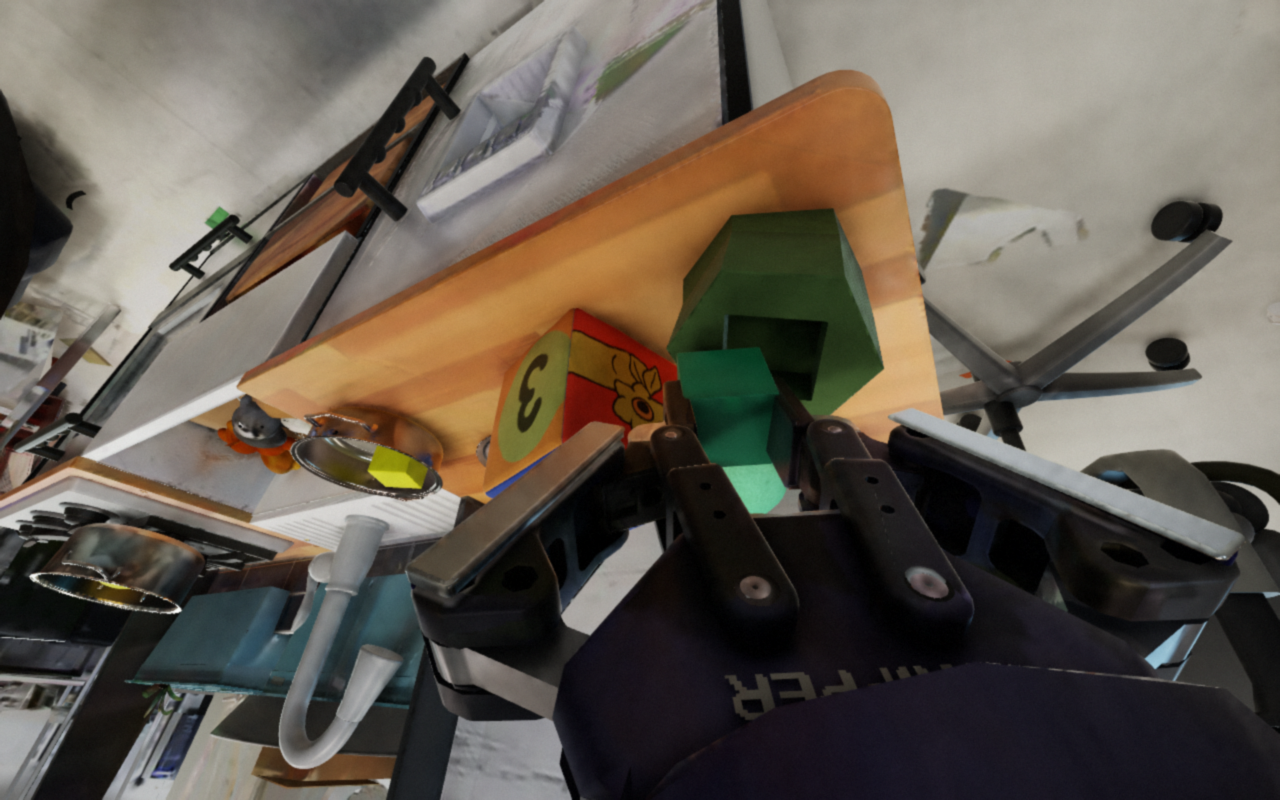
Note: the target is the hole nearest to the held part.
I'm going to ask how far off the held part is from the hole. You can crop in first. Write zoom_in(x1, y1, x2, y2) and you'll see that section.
zoom_in(540, 200, 870, 530)
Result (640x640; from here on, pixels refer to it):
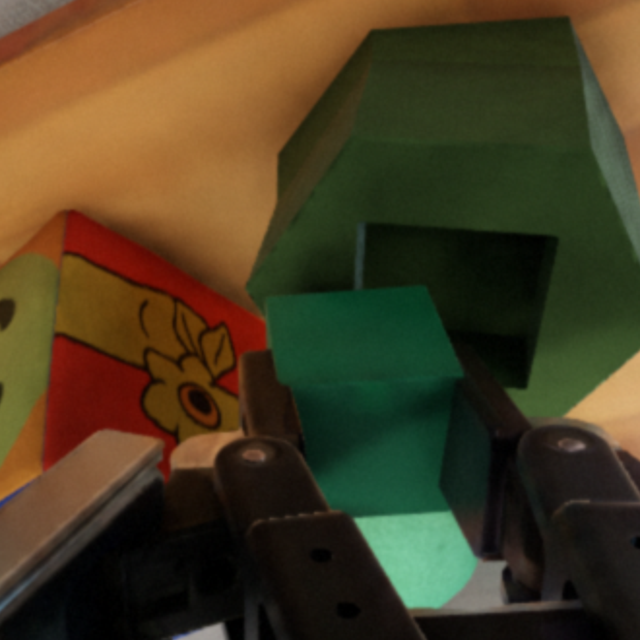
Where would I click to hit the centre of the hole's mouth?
[445, 308]
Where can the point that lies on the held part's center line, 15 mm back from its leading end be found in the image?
[355, 403]
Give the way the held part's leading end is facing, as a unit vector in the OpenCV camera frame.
[-0.02, -0.58, 0.82]
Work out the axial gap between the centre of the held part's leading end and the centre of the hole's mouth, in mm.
9
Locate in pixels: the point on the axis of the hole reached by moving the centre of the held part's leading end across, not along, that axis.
[443, 337]
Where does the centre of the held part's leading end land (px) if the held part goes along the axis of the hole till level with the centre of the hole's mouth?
[349, 329]
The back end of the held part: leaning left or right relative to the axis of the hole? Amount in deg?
15.3° right
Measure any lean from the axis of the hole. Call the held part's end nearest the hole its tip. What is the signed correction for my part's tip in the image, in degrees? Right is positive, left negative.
15.3°
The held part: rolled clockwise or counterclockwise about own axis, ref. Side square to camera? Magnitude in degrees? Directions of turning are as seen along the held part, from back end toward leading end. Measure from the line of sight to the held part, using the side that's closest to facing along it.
13.0° clockwise
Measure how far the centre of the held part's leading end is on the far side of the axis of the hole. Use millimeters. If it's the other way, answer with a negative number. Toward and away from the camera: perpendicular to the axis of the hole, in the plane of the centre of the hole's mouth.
8
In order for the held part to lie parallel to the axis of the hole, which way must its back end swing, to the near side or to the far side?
far side
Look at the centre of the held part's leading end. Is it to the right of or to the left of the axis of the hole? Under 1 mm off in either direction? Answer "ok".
left
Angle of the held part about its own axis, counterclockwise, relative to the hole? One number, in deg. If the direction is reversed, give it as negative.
1.3
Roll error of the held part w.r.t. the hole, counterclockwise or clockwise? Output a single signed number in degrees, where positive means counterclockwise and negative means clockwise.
1.3
